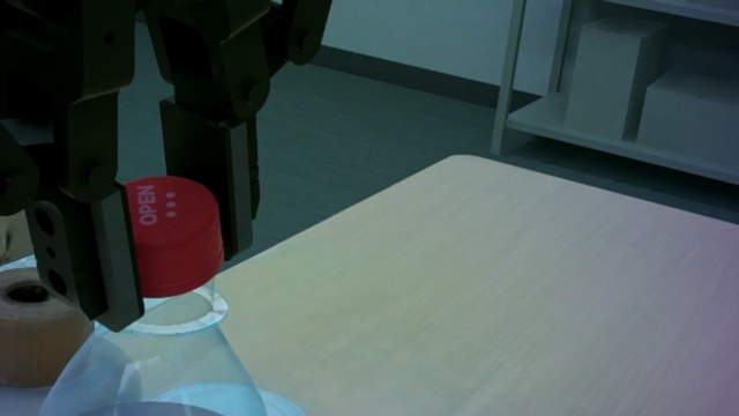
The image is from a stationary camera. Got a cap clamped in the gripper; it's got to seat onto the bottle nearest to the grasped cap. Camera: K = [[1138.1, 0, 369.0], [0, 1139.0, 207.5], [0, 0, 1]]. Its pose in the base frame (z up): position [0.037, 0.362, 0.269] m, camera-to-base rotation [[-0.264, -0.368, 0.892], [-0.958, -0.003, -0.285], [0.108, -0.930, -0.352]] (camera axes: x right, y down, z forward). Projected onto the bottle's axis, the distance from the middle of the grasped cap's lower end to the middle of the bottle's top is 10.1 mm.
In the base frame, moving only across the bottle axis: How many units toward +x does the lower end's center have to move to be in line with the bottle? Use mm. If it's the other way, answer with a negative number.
-2
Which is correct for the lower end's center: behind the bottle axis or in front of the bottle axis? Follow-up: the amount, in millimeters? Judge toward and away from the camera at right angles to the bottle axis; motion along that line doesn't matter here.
Behind, 2 mm
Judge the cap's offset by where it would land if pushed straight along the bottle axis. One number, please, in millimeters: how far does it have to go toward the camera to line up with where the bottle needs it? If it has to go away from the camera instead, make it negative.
+2 mm
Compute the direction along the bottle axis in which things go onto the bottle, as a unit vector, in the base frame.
[0.00, 0.00, -1.00]
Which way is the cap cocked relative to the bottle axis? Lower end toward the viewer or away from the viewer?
Away
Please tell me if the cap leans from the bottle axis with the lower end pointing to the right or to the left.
Right
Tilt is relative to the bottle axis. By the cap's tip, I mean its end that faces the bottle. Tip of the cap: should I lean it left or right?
Left.
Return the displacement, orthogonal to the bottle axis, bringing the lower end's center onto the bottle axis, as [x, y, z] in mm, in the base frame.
[-1.6, 0.0, 0.0]
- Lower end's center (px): (162, 259)
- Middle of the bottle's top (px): (160, 301)
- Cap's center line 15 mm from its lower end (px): (155, 207)
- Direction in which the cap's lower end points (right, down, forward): [-0.01, 0.82, 0.57]
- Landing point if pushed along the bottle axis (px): (160, 298)
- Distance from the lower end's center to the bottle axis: 2 mm
